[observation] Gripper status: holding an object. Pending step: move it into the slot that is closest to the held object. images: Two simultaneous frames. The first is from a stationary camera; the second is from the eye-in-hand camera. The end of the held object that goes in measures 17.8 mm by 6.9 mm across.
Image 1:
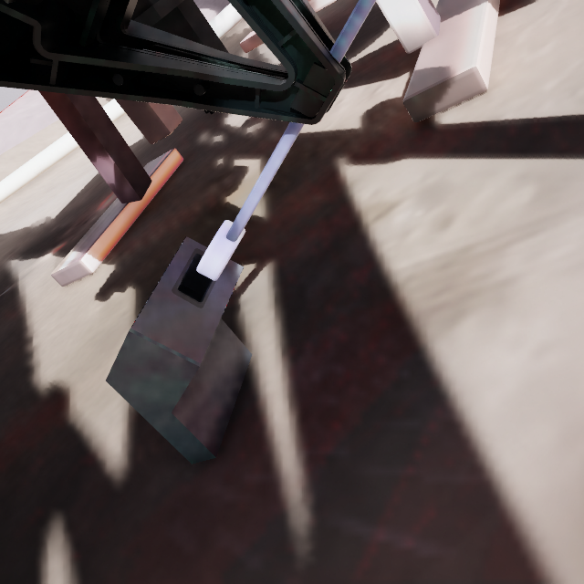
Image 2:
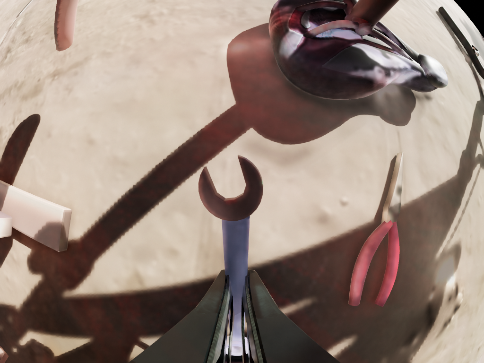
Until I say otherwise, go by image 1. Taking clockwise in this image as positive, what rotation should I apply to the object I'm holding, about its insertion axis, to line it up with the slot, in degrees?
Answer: -3°
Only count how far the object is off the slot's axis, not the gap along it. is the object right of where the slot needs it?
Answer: yes
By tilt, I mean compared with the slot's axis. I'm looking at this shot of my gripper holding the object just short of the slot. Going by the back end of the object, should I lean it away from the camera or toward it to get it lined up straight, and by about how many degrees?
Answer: Toward the camera, 7°
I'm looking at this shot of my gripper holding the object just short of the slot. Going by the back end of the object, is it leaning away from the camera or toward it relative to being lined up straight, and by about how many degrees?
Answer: Away from the camera, 7°
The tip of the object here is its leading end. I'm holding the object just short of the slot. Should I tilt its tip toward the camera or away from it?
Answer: Away from the camera.
